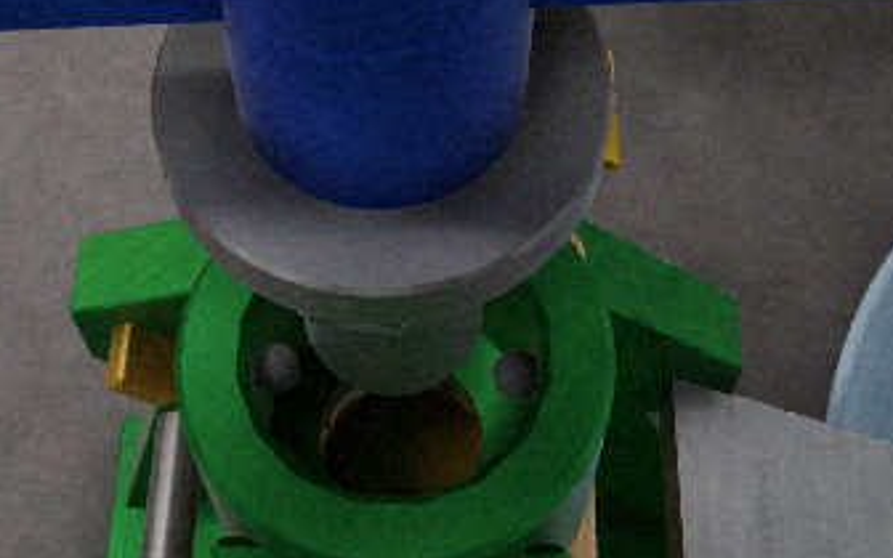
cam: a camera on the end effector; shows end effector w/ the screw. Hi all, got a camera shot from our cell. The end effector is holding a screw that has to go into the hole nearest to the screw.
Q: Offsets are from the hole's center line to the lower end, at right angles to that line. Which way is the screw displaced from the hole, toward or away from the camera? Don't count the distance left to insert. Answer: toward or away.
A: away
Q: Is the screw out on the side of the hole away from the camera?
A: Yes
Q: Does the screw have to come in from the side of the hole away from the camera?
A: Yes
